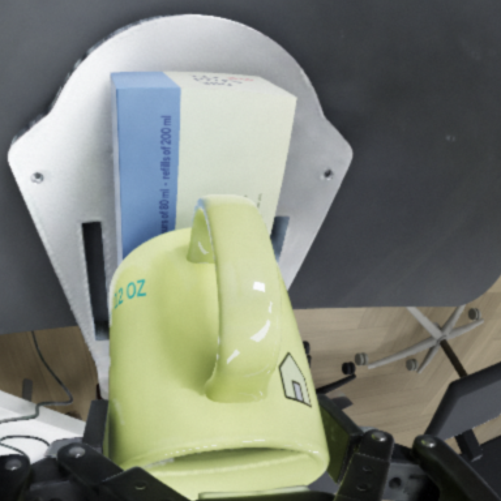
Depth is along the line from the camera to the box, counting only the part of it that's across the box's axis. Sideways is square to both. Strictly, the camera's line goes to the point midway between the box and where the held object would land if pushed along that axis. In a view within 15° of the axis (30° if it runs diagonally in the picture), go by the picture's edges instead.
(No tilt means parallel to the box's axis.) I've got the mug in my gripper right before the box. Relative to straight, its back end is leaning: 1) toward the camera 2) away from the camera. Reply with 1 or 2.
2
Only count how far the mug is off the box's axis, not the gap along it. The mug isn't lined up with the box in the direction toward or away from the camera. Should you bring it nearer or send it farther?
Farther
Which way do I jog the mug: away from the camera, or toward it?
away
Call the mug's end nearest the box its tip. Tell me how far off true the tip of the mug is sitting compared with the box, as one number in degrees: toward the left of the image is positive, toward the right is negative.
-7°
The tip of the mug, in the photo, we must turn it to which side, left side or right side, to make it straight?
left
